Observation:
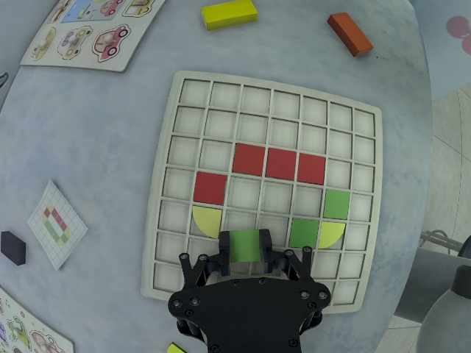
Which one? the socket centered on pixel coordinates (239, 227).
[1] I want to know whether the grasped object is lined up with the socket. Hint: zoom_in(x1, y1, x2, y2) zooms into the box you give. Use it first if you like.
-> zoom_in(180, 200, 280, 300)
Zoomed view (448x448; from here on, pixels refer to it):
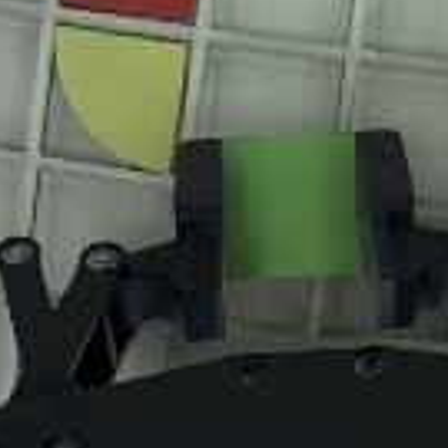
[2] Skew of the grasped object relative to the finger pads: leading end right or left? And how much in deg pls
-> Can't tell exactly from this view: somewhere between 21° left and 17° right. A closer look or another angle would help.
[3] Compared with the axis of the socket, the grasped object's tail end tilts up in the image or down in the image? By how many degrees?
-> Unclear from this view: probably between 20° up and 21° down. A closer look or another angle would help.
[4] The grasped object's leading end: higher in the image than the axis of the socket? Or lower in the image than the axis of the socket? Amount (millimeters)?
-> 13.9 mm lower
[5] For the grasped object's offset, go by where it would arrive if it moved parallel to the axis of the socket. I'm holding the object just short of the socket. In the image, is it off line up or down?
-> down
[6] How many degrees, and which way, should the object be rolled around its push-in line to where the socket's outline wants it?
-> 11° clockwise.
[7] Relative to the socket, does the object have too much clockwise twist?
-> No.
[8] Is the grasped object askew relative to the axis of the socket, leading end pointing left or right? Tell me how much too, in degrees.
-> Can't tell exactly from this view: somewhere between 28° left and 12° right. A closer look or another angle would help.
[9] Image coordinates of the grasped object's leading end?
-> [290, 204]
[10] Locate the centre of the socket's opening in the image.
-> [267, 120]
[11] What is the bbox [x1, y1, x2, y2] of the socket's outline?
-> [188, 43, 346, 196]
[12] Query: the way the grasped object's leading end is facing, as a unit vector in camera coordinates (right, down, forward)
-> [0.01, 0.20, 0.98]
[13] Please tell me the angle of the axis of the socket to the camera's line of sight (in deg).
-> 8
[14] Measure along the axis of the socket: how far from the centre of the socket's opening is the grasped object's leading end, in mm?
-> Unclear from nearly end-on: probably 0 to 19 mm. A look from the side would help.
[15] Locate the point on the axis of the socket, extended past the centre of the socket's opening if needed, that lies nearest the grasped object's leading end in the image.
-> [271, 130]
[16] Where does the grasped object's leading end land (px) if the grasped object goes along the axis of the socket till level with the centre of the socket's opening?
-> [285, 191]
